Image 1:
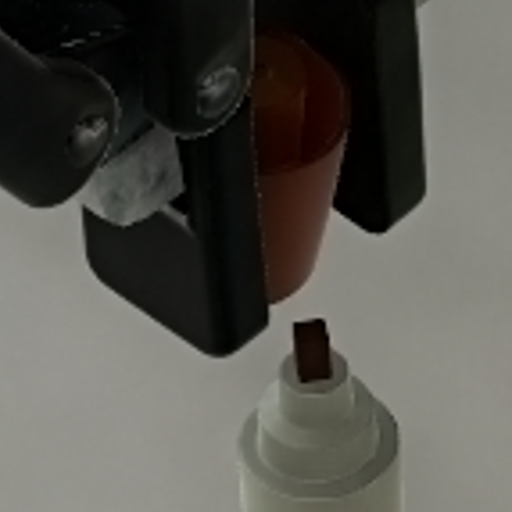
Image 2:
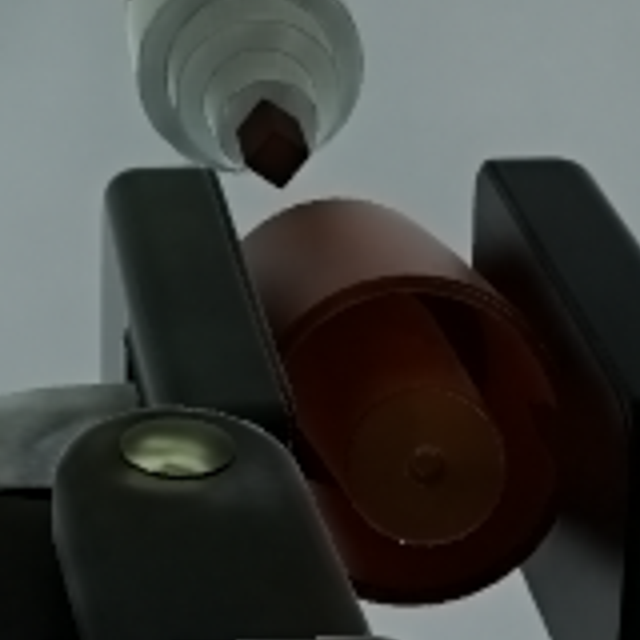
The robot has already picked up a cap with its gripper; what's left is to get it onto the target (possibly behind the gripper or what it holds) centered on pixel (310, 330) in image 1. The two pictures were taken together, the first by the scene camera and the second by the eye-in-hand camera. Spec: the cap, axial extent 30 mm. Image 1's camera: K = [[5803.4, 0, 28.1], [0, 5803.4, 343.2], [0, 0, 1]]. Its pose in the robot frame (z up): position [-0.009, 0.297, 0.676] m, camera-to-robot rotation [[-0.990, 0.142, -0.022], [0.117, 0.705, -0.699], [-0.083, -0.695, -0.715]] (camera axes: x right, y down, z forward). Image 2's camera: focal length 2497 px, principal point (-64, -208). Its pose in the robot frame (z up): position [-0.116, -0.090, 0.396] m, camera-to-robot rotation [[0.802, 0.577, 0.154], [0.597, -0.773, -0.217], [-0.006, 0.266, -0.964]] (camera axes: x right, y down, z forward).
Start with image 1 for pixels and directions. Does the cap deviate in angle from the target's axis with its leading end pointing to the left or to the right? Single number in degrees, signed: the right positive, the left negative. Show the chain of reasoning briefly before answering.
Leading end at (234, 242)
30 mm back along its center line: (261, 72)
If it were straight, that would be at (217, 35)
The difference has a component of 41.4 px to the right
At about 9.78 px/mm, that's 41.4 / 9.78 = 4.2 mm
Its back end leans asin(4.2 / 30) = 8° that way, so its leading end points to the left
Answer: -8
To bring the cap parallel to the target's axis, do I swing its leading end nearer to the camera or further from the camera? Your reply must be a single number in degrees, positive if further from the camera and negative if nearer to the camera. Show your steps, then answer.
Leading end at (234, 242)
30 mm back along its center line: (261, 72)
If it were straight, that would be at (217, 35)
The difference has a component of 35.0 px nearer to the camera
At about 6.67 px/mm, that's 35.0 / 6.67 = 5.2 mm
Its back end leans asin(5.2 / 30) = 10° that way, so its leading end points further from the camera
Answer: -10
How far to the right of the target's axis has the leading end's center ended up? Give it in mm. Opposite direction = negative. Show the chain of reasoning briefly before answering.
Leading end at (234, 242), target at (310, 330)
Gap along the axis ≈ 10.5 mm
Pushed straight on, it lands at (240, 311)
Its miss has a component of 68.9 px to the left
Scale that way ≈ 9.33 px/mm
Offset = 68.9 / 9.33 = 7.4 mm
Answer: -7.4
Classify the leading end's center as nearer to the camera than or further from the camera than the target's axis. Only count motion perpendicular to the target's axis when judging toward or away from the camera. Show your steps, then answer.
Image 1: leading end at (234, 242), target at (310, 330)
Image 2: leading end at (337, 328), target at (277, 161)
Let g be the gap along the axis, d the offset away from image 1's camera, and s the offset to the right in image 1
s ≈ -7.4 mm
In image 1 it looks 9.9 mm out along the axis: 0.7 g + 0.72 d + 0.01 s = 9.9
In image 2 it looks 0.5 mm across the axis (right is positive): -0.86 d - 0.5 s = 0.5
Solving: g = 10.4 mm, d = 3.7 mm
Answer: Further
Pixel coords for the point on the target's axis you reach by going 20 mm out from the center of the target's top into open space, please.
(301, 197)
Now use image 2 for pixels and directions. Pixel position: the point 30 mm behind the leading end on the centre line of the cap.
(426, 465)
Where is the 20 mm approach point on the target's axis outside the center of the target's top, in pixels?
(317, 289)
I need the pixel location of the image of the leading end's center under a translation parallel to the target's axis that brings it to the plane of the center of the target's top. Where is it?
(315, 259)
